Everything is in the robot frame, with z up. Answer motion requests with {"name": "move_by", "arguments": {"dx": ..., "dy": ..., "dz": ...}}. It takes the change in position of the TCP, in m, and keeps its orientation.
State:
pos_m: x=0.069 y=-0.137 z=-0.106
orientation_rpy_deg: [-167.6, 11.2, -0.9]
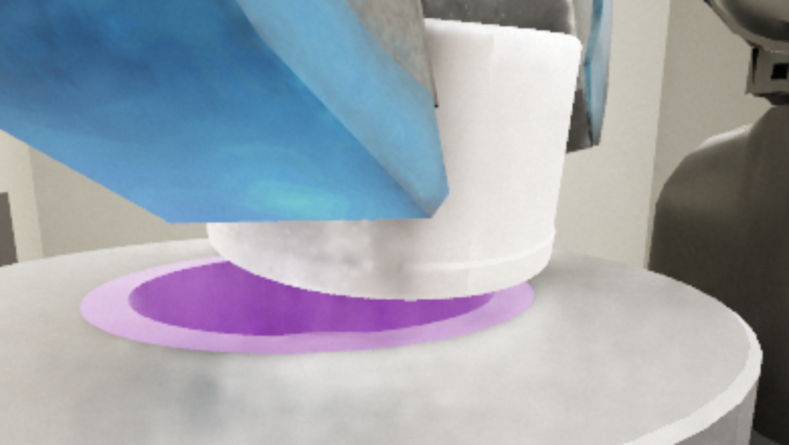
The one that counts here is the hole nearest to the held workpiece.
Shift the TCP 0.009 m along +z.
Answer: {"name": "move_by", "arguments": {"dx": 0.000, "dy": 0.000, "dz": 0.009}}
